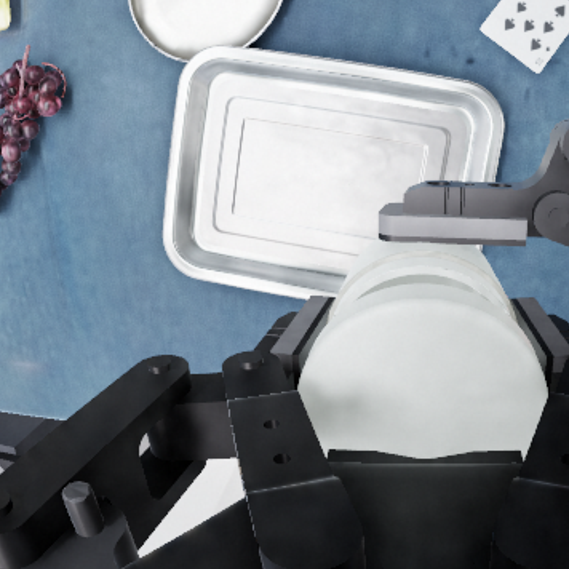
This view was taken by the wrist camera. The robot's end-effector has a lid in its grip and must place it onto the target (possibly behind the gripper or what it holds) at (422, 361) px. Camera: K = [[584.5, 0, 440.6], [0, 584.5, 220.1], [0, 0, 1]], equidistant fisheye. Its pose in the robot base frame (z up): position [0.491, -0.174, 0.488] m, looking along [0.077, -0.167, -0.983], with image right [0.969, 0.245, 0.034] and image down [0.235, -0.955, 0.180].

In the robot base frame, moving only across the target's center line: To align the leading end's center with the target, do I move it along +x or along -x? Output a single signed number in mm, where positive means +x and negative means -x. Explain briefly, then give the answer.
Move right ≈ 0.0 mm, along [0.97, 0.24, 0.00]
Move farther from the camera ≈ -5.7 mm, along [0.24, -0.97, 0.00]
x: 0.0 × 0.97 + -5.7 × 0.24 = -1.4 mm
Final answer: -1.4
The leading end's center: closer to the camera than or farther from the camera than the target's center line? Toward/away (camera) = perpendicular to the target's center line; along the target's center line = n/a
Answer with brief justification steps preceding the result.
Leading end at (422, 394), target at (422, 361)
Gap along the axis ≈ 5.4 mm
Pushed straight on, it lands at (422, 384)
Its miss has a component of 22.2 px farther from the camera
Scale that way ≈ 3.9 px/mm
Offset = 22.2 / 3.9 = 5.7 mm
Final answer: Farther
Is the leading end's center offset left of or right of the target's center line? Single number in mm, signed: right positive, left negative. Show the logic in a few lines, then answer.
Leading end at (422, 394), target at (422, 361)
Gap along the axis ≈ 5.4 mm
Pushed straight on, it lands at (422, 384)
Its miss has a component of 0.1 px right
Scale that way ≈ 4.37 px/mm
Offset = 0.1 / 4.37 = 0.0 mm
Final answer: 0.0
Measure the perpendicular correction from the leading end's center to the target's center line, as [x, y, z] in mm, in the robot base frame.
[-1.4, 5.5, 0.0]
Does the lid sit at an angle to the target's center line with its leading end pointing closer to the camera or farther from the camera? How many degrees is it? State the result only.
Closer, 3°
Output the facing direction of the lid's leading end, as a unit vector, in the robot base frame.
[-0.01, 0.05, -1.00]
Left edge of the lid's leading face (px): (304, 393)
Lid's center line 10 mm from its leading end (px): (422, 418)
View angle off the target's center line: 24°
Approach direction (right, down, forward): [-0.03, -0.18, 0.98]
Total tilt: 3°
